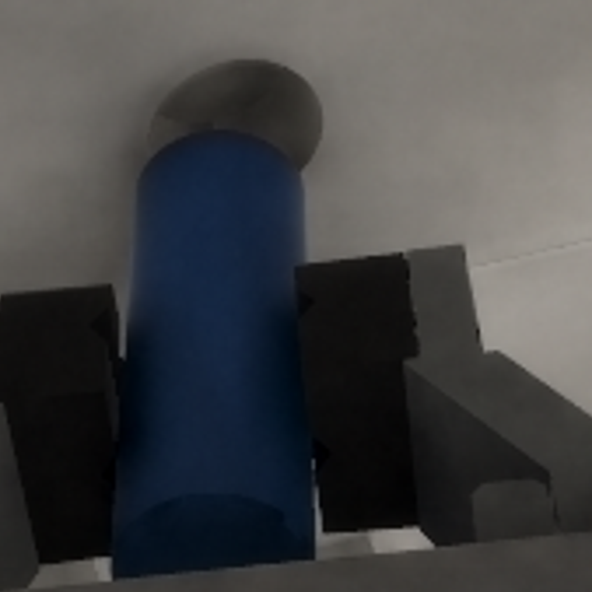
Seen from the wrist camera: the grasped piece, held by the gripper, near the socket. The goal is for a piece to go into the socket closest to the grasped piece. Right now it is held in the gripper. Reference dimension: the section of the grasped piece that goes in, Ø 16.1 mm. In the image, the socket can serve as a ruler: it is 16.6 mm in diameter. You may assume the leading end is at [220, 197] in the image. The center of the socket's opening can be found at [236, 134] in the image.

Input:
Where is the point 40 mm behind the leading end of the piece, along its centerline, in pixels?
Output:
[216, 483]
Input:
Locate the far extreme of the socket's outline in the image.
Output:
[258, 199]
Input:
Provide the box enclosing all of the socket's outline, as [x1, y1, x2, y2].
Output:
[148, 61, 322, 203]
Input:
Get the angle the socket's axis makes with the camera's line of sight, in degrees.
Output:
38°
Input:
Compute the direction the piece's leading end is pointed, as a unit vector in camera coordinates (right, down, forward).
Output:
[0.01, -0.58, 0.82]
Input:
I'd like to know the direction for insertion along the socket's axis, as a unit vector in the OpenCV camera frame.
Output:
[-0.21, -0.60, 0.77]
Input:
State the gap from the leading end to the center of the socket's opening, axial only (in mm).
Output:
3.5 mm
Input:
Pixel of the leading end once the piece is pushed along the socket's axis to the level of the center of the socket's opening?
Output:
[212, 175]
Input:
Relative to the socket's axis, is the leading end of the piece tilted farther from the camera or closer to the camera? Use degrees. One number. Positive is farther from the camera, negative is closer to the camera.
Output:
+6
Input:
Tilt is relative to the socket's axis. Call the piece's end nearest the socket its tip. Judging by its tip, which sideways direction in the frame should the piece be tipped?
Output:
Left
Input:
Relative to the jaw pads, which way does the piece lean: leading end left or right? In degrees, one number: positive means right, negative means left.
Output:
+2
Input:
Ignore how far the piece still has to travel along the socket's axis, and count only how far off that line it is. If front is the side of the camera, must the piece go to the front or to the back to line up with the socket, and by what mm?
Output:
To the front, 3.7 mm.
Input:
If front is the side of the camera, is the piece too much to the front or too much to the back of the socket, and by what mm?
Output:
Too much to the back, 3.7 mm.
